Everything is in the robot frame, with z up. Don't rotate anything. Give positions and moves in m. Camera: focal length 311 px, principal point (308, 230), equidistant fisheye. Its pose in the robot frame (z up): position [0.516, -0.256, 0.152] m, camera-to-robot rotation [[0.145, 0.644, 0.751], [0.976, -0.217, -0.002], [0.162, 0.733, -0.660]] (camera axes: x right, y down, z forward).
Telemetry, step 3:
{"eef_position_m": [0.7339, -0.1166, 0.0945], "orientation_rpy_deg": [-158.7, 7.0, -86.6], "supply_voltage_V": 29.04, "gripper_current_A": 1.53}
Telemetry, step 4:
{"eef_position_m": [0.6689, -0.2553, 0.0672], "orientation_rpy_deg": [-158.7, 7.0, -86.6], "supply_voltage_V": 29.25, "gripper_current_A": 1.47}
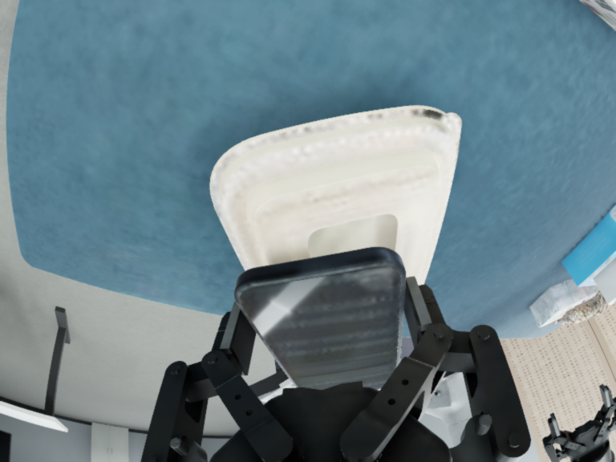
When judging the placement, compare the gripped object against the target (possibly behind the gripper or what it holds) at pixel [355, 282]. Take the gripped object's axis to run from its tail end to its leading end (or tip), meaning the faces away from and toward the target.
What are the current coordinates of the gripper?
[0.6689, -0.2553, 0.0672]
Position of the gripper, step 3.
[0.7339, -0.1166, 0.0945]
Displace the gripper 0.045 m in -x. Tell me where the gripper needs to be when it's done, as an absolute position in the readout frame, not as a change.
[0.6239, -0.2553, 0.0672]
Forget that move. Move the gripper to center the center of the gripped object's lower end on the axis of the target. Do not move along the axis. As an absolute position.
[0.6374, -0.2361, 0.0672]
